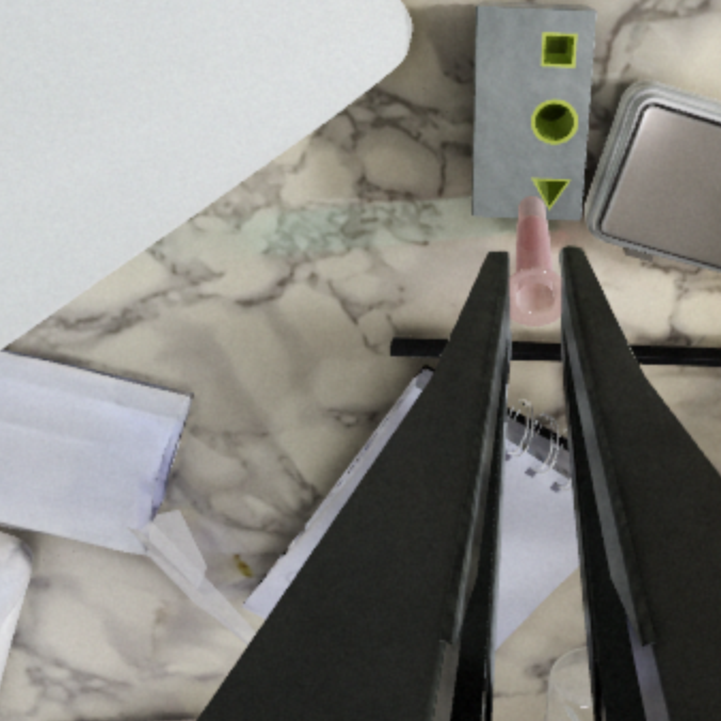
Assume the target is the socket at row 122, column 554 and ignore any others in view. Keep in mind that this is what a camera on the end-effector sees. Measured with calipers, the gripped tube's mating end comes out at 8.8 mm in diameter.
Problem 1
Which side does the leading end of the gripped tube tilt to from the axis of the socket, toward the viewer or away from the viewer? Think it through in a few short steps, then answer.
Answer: If it were straight, the gripped tube would be seen about 31° from end-on
It's seen about 35° from end-on
Its rear end leans 35 - 31 = 4° away from the viewer, so its leading end points toward the viewer
Answer: Toward
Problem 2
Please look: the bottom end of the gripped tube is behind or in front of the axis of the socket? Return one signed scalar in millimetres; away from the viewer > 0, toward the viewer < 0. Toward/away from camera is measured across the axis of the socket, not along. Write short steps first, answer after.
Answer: Leading end at (531, 207), socket at (554, 122)
Gap along the axis ≈ 15.2 mm
Pushed straight in, it lands at (530, 182)
Its miss has a component of 57.6 px away from the viewer
Scale that way ≈ 2.86 px/mm
Offset = 57.6 / 2.86 = 20.1 mm
Answer: 20.1
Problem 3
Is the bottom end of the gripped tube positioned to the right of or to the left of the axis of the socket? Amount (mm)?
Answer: Left, 9.9 mm
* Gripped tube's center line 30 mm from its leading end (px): (535, 290)
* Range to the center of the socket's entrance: 13.5 cm
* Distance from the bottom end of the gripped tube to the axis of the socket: 22.4 mm
